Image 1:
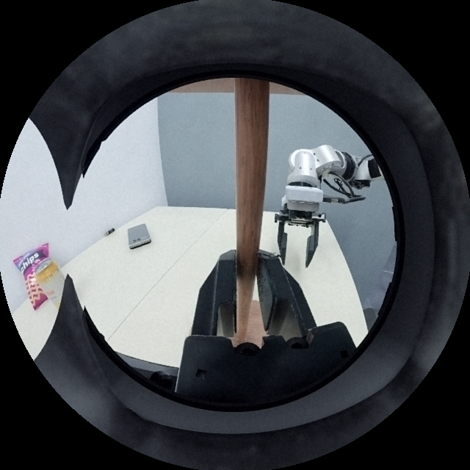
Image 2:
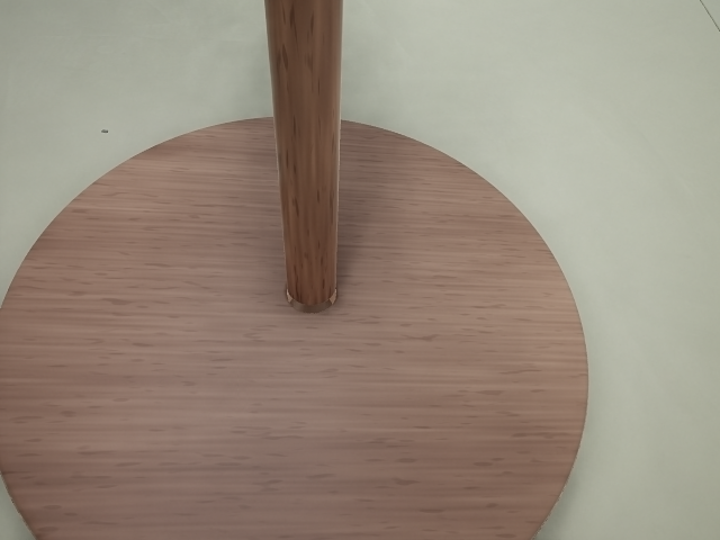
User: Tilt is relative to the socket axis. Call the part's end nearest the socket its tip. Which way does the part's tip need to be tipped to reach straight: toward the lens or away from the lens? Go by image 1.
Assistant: Toward the lens, by 10.5°.
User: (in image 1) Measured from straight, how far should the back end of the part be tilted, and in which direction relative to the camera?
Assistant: 10.5°, away from the camera
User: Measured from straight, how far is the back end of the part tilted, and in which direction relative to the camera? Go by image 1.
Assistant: 10.5°, toward the camera
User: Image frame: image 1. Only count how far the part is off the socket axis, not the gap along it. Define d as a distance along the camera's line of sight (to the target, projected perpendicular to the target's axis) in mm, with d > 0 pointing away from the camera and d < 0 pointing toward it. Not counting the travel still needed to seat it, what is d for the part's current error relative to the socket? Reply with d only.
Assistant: 1.8
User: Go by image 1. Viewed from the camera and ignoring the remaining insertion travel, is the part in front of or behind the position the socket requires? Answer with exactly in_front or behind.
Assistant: behind
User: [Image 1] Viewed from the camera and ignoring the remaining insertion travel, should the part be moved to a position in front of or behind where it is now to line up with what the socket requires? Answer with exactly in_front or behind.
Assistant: in_front
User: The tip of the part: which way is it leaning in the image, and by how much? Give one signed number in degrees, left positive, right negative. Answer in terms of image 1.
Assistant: 1.6°
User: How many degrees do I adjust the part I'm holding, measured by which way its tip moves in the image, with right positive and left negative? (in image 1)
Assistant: 1.6°
